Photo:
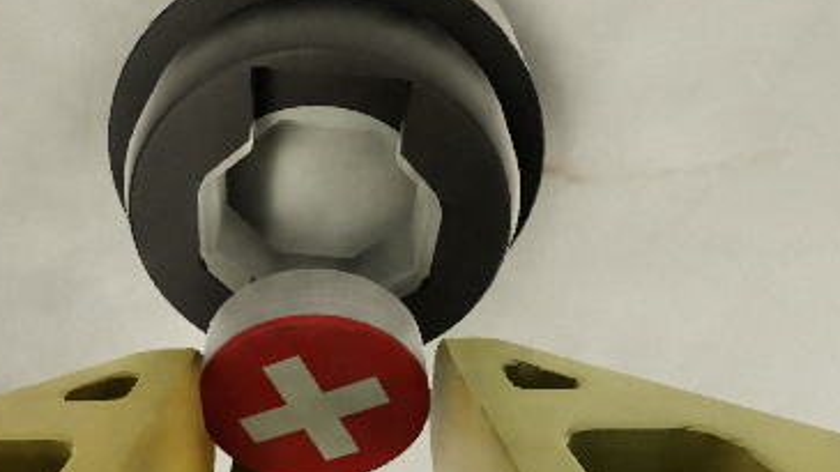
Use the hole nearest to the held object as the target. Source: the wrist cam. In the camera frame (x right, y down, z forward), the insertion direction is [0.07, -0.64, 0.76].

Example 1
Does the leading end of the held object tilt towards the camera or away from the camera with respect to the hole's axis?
away
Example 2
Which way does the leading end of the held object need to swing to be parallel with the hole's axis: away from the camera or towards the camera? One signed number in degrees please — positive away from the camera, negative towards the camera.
-2
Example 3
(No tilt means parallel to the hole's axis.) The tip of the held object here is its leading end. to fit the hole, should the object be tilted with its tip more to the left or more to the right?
right
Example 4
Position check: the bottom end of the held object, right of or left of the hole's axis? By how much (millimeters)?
right, 0.7 mm
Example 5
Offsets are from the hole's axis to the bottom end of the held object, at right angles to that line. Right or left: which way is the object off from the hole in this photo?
It's off to the right.
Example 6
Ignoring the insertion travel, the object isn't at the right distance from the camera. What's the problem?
It's too far from the camera.
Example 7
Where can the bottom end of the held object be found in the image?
(313, 353)
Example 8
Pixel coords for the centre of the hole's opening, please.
(317, 221)
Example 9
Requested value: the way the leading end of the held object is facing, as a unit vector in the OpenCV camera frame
[0.02, -0.62, 0.78]
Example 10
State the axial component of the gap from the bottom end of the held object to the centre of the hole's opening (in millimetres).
11.6 mm
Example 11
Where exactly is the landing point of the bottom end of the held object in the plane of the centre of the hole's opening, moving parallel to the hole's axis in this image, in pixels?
(318, 281)
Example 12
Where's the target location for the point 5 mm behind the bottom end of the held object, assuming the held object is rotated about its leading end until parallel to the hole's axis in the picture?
(310, 389)
